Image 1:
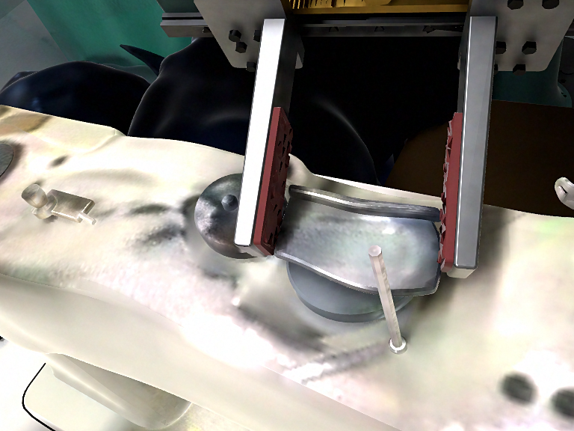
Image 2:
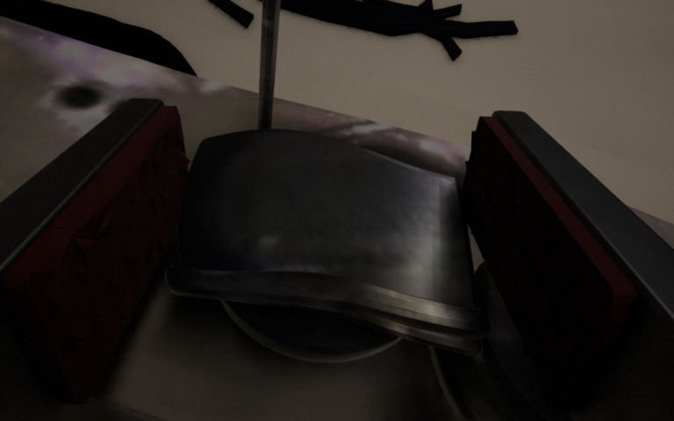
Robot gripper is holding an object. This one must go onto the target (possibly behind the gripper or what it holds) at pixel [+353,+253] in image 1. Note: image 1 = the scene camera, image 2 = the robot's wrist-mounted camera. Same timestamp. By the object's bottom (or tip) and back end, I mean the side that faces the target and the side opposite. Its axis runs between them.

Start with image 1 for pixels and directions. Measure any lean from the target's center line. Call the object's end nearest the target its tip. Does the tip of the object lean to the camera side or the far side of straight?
It leans to the camera side, by 5°.
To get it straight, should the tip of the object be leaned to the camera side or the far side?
Lean it 5° to the far side.
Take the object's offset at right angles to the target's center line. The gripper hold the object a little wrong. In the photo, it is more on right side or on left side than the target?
Right side
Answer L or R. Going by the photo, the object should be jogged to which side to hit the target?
L
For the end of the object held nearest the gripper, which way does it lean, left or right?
right
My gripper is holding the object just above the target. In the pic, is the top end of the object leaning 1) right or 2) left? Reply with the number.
1
